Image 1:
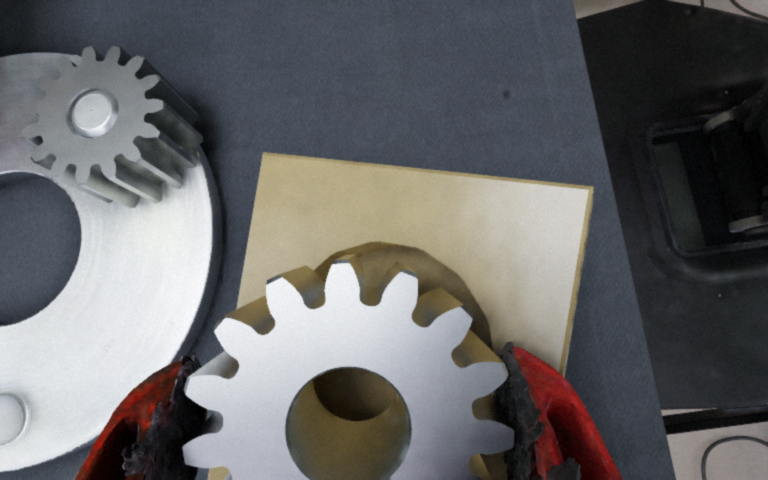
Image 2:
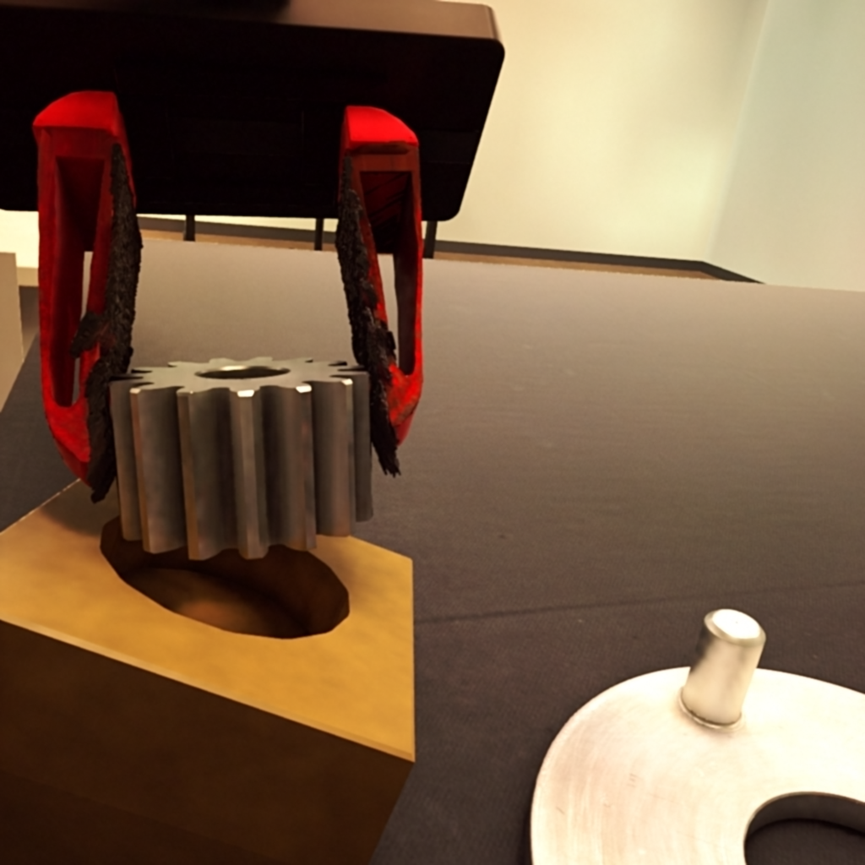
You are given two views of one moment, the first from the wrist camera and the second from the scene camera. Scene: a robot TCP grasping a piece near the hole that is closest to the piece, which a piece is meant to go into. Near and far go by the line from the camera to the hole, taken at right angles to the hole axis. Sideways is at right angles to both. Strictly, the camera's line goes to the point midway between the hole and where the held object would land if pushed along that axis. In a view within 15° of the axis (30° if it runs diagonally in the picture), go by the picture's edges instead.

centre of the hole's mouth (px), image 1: (378, 357)
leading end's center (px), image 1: (356, 376)
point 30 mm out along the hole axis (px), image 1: (295, 388)
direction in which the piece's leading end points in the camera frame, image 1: [-0.01, 0.00, 1.00]
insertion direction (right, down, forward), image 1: [0.37, 0.07, 0.93]
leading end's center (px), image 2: (250, 516)
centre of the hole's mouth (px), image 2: (231, 565)
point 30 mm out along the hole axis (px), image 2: (291, 407)
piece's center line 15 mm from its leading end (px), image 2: (246, 432)
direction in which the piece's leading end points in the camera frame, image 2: [0.01, 0.98, 0.21]
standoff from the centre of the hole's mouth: 8.8 mm
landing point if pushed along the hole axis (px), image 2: (234, 561)
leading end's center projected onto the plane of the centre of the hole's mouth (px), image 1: (376, 368)

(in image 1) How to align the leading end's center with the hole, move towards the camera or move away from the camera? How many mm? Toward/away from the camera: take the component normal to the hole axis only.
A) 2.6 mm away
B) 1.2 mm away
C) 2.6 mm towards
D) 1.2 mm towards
D

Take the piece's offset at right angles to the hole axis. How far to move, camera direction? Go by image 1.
1.2 mm toward the camera.

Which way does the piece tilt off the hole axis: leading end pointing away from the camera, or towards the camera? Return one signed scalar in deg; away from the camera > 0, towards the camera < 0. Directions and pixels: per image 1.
19.0

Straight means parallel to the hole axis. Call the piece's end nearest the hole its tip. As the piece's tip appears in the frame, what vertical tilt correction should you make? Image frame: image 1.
Tip tilted down
